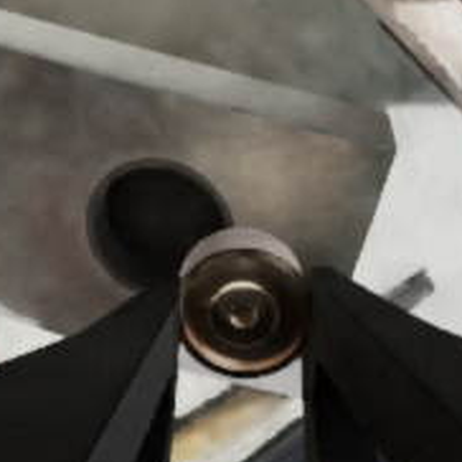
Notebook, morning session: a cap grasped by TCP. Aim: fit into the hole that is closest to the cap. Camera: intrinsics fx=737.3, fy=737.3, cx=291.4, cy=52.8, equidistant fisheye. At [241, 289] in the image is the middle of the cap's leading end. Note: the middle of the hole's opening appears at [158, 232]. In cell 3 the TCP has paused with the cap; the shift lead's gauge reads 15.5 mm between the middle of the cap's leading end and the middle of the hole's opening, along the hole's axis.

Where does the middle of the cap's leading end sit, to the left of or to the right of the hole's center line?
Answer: right
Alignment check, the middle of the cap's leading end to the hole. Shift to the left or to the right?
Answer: left
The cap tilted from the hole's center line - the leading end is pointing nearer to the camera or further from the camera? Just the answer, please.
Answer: further
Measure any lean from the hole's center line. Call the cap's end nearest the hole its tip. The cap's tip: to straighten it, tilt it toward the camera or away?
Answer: Toward, by 12°.
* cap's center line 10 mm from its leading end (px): [241, 317]
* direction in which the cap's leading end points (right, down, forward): [-0.06, -0.08, 1.00]
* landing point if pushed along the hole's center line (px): [250, 238]
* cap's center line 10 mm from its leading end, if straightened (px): [234, 328]
